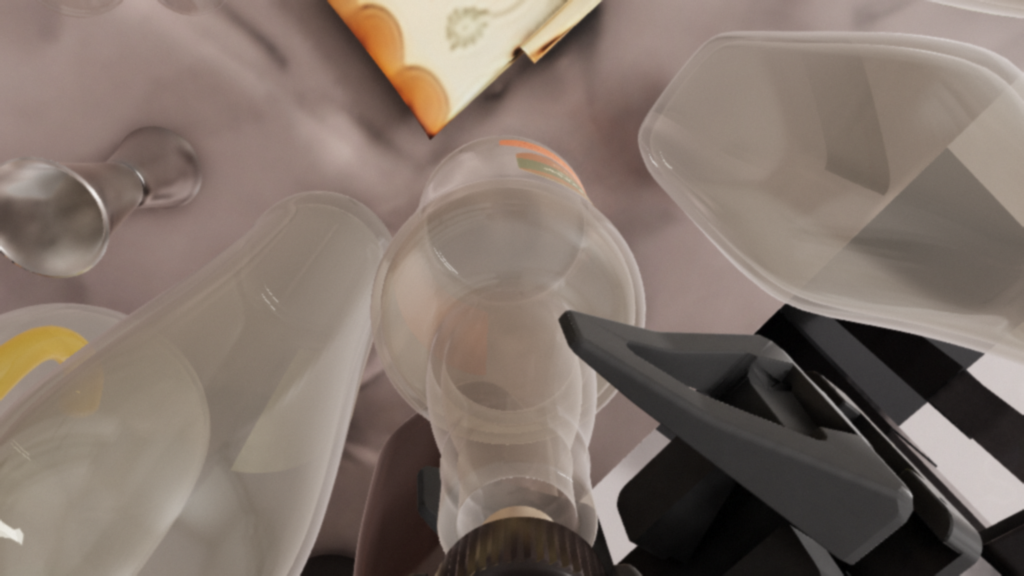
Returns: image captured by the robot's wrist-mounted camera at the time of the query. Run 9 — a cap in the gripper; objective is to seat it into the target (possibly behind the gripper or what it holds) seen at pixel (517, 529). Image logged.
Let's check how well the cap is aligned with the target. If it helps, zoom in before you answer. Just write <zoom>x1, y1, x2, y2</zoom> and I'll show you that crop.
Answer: <zoom>390, 316, 650, 576</zoom>
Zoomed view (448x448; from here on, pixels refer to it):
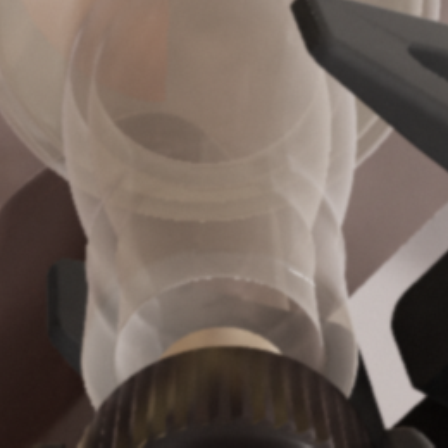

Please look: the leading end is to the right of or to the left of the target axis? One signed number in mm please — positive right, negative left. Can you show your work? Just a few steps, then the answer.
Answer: Leading end at x=221, y=390, target at x=220, y=368
Gap along the axis ≈ 5.1 mm
Pushed straight in, it lands at x=220, y=356
Its miss has a component of 0.6 px right
Scale that way ≈ 9.29 px/mm
Offset = 0.6 / 9.29 = 0.1 mm
Answer: 0.1

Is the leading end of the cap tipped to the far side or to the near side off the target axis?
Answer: Far side

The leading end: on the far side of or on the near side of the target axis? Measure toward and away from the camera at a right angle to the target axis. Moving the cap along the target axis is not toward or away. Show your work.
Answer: Leading end at x=221, y=390, target at x=220, y=368
Gap along the axis ≈ 5.1 mm
Pushed straight in, it lands at x=220, y=356
Its miss has a component of 12.3 px to the near side
Scale that way ≈ 7.45 px/mm
Offset = 12.3 / 7.45 = 1.7 mm
Answer: Near side

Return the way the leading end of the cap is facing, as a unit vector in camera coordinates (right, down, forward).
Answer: [-0.01, -0.20, 0.98]
